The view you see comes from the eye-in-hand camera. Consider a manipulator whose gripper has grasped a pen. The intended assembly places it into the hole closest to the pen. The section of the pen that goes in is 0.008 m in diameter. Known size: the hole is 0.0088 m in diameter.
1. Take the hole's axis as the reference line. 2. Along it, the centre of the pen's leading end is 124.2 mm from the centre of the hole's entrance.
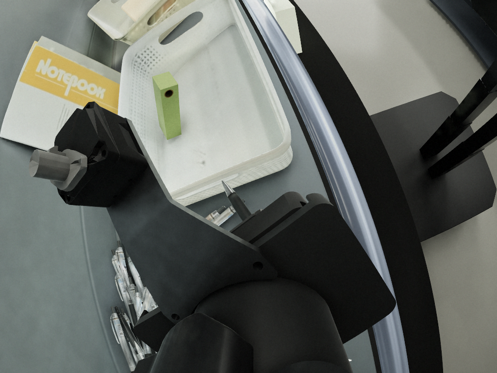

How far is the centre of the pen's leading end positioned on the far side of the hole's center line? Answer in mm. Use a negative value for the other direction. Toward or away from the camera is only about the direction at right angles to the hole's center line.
-2
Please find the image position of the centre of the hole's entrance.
[168, 93]
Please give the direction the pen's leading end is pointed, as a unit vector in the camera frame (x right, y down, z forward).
[-0.55, -0.77, 0.33]
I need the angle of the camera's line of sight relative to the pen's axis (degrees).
66
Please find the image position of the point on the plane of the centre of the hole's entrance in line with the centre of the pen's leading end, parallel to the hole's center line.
[165, 94]
